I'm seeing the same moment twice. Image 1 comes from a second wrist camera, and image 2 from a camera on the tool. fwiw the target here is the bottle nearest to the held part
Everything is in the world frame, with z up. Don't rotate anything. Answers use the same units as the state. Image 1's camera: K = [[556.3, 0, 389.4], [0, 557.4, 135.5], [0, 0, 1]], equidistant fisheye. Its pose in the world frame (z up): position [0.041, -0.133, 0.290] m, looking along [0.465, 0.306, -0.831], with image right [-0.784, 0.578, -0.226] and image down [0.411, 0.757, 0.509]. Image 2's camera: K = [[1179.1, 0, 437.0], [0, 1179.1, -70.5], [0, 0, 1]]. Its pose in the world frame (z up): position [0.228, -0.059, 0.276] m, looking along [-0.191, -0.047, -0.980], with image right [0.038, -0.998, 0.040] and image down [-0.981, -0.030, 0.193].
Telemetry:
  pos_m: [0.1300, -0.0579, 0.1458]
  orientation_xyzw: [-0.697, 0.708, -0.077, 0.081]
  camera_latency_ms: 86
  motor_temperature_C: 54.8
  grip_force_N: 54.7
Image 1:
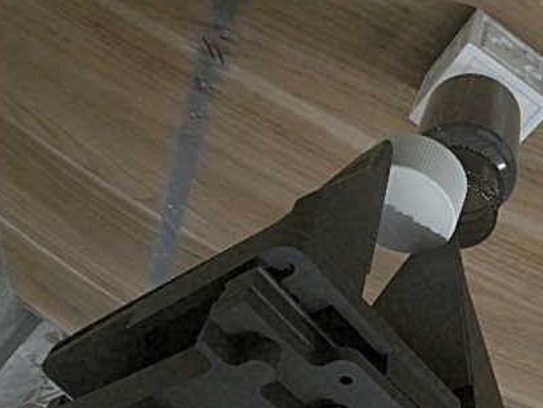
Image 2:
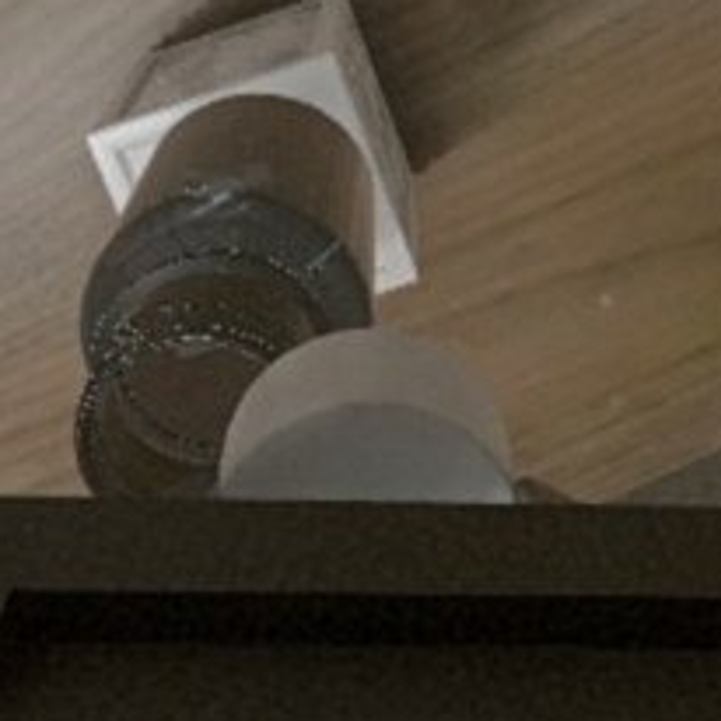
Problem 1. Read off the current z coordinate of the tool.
0.1458
